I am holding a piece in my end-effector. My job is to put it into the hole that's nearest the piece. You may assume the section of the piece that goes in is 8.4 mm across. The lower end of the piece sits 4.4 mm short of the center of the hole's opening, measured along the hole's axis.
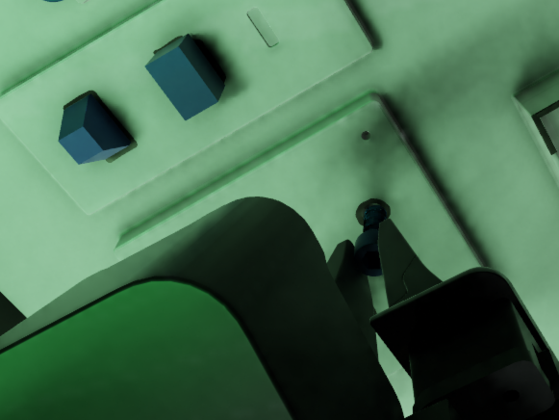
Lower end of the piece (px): (375, 214)
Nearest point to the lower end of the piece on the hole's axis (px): (374, 220)
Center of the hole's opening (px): (373, 213)
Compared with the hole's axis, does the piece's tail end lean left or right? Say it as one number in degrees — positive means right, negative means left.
-6
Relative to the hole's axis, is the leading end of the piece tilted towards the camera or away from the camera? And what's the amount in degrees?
Away, 1 degree
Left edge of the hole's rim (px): (361, 216)
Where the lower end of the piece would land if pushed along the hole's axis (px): (374, 207)
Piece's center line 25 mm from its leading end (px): (374, 255)
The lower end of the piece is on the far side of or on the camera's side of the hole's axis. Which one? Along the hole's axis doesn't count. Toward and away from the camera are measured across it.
Camera's side
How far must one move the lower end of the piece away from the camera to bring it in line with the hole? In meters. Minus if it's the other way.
0.002
